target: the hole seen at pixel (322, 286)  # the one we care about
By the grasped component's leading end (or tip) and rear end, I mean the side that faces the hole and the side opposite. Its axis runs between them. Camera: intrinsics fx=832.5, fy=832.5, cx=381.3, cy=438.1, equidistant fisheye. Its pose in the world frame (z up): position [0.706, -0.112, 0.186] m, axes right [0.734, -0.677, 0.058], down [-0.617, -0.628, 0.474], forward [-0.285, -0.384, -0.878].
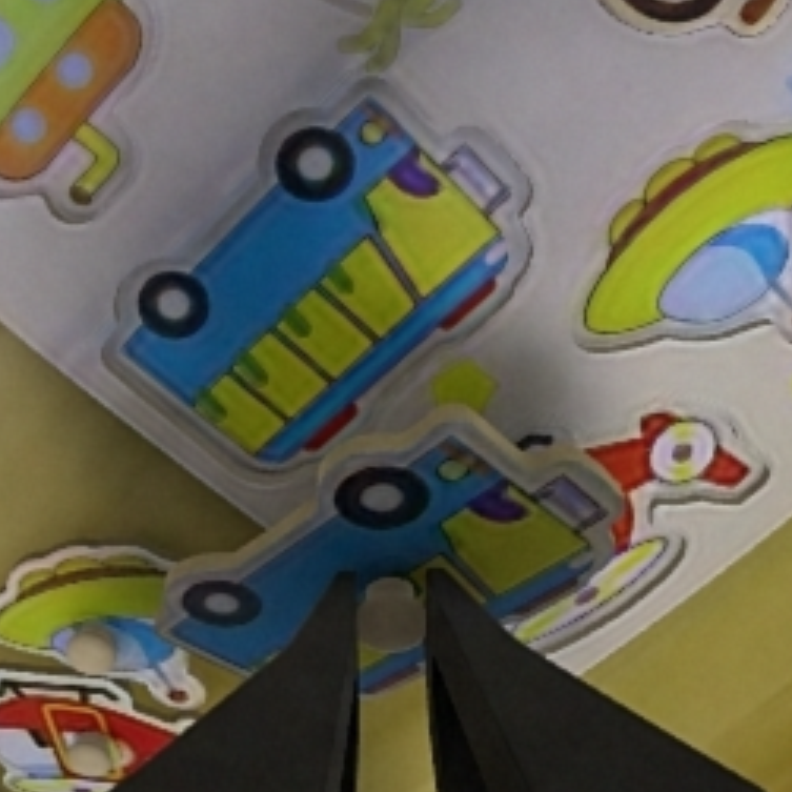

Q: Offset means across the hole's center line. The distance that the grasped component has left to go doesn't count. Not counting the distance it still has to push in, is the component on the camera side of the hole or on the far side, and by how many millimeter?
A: On the far side, 39 mm.
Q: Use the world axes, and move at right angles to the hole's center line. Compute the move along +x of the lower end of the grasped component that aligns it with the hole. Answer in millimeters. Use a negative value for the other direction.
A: 19
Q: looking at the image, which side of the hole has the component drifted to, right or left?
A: right
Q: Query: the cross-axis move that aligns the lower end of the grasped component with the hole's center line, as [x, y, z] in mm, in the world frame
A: [19.3, 34.7, 0.0]
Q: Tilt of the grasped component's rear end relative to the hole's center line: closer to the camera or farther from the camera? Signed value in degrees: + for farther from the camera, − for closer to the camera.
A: 15
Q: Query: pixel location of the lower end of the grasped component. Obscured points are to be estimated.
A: x=386, y=571
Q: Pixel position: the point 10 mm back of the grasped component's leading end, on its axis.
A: x=388, y=621
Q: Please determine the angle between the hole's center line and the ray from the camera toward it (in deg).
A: 18°
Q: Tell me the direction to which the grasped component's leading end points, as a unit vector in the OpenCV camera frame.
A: [-0.04, -0.69, 0.73]
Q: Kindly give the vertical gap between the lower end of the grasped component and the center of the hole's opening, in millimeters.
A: 32 mm
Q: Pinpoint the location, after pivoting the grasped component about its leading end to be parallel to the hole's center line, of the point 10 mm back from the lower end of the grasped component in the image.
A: x=390, y=610
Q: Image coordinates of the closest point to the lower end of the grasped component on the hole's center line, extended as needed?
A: x=321, y=356
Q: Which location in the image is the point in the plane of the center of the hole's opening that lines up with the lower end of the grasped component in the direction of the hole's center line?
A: x=375, y=472
